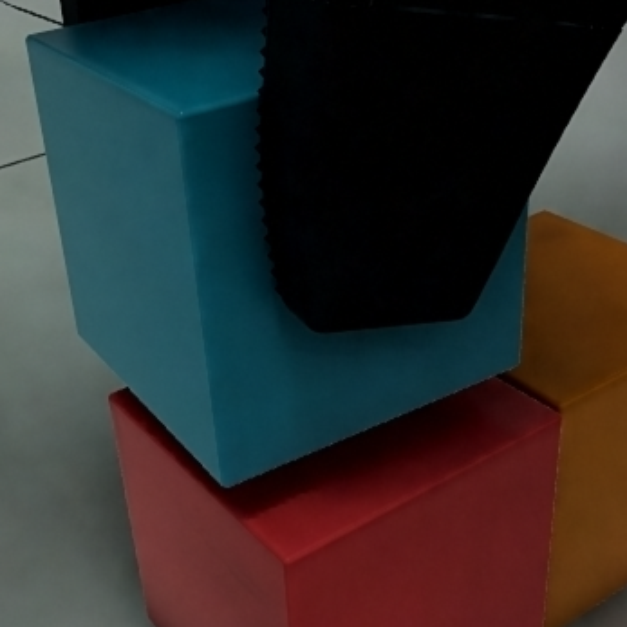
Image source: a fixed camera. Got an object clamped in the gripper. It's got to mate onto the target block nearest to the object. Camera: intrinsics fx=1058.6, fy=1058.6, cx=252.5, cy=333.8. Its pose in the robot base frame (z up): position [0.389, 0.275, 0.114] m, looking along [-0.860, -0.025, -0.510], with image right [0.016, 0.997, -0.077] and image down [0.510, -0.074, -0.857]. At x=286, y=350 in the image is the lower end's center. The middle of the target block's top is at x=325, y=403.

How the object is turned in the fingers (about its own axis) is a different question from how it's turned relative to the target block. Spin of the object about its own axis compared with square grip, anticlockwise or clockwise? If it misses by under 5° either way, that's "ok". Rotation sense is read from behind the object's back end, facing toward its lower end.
ok
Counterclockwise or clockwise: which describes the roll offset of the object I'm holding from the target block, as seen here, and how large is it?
Clockwise, 4°.
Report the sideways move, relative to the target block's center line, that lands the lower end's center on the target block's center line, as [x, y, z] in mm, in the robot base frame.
[5.0, 4.2, 0.0]
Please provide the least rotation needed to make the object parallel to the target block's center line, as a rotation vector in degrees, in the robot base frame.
[0, 1, 0]
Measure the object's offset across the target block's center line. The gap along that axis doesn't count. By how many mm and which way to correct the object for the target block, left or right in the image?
4.3 mm right
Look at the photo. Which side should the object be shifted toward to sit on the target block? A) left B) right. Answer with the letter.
B
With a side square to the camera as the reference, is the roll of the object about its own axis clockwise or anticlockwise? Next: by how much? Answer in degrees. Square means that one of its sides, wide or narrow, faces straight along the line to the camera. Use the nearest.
Anticlockwise, 30°
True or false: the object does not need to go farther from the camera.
True
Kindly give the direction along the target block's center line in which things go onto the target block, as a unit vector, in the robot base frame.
[0.00, 0.00, -1.00]
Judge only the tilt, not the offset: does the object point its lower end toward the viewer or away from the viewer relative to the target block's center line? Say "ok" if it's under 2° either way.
ok
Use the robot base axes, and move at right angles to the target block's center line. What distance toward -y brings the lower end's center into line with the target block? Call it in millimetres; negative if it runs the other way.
-4.2
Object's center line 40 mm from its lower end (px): x=262, y=25
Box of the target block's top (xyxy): [103, 291, 567, 565]
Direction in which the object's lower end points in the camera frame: [0.08, 0.87, 0.49]
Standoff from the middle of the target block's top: 4.9 mm
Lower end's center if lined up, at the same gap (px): x=323, y=369
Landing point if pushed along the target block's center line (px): x=289, y=383
